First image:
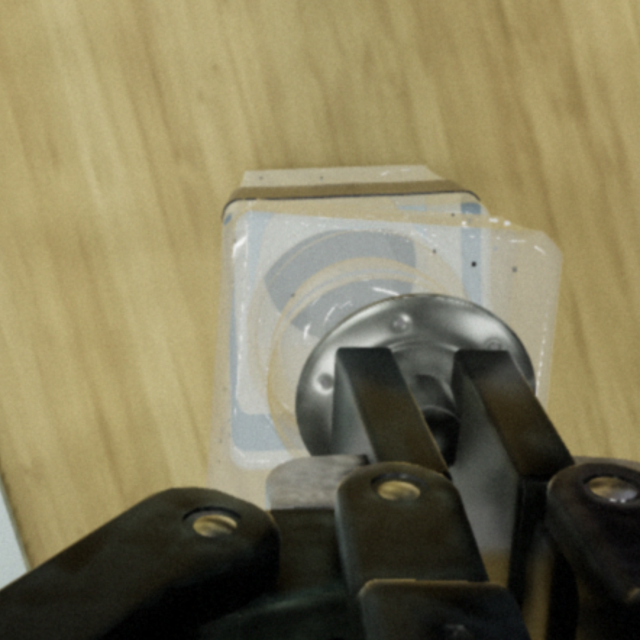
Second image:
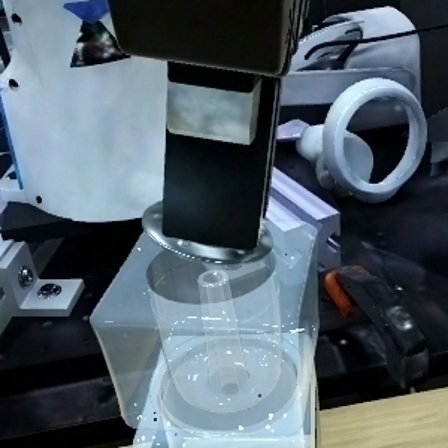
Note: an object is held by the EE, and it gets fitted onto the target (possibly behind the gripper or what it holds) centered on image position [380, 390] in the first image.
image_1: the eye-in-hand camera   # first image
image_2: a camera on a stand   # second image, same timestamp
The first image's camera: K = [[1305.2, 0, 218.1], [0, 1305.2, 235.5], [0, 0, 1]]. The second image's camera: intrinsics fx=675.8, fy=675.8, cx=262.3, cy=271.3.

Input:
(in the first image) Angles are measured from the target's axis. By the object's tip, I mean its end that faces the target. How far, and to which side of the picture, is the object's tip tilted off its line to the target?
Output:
4.3° to the left

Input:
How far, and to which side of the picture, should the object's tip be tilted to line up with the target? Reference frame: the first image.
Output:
4.3° to the right

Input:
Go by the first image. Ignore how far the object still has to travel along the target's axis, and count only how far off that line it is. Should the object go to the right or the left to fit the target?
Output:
It should go to the left.

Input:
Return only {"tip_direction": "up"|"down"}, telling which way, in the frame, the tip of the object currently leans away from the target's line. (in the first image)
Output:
{"tip_direction": "up"}
